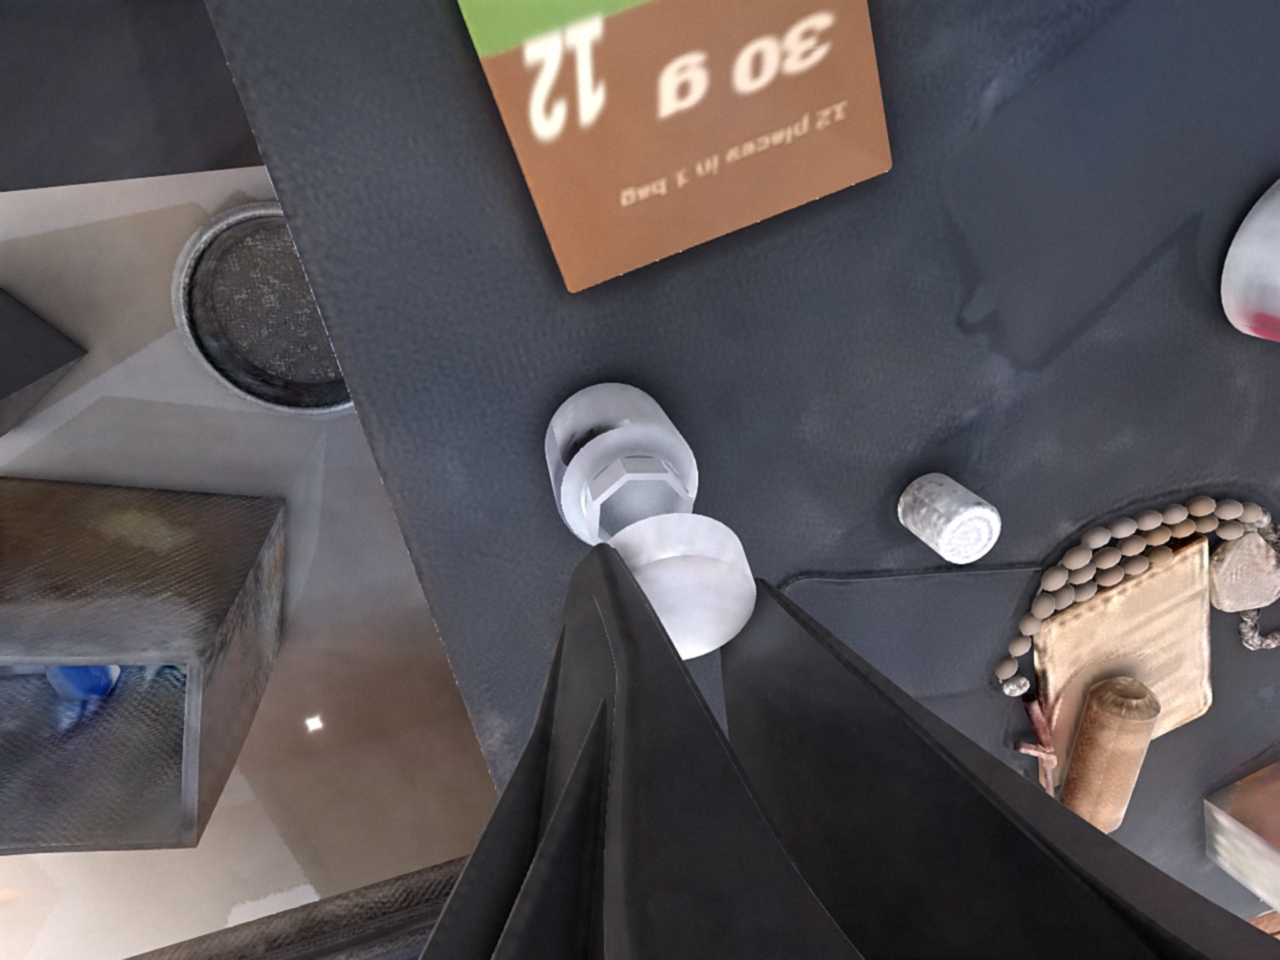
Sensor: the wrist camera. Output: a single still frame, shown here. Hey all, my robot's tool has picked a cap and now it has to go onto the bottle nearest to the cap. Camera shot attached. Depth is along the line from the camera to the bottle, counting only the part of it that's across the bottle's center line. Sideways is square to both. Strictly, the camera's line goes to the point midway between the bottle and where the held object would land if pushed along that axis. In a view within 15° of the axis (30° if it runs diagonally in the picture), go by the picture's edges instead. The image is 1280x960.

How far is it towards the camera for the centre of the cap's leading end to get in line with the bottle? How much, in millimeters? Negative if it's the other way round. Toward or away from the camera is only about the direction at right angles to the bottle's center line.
-0.8

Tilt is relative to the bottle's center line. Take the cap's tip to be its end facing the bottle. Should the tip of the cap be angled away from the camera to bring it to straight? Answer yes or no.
yes

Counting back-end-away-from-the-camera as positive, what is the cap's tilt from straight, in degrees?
10.0 degrees

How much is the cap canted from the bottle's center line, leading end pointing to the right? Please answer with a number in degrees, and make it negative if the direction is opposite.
9.2

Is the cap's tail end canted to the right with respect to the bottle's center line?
No

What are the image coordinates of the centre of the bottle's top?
[642, 519]

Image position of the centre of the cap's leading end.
[667, 565]

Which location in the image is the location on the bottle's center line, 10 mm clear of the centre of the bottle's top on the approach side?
[654, 545]

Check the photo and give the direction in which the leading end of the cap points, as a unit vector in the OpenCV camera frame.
[-0.13, -0.62, 0.77]

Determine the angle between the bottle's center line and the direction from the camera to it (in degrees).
32.0

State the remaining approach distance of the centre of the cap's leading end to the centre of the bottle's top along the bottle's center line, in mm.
18.5 mm

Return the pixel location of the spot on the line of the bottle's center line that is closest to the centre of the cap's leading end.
[665, 570]
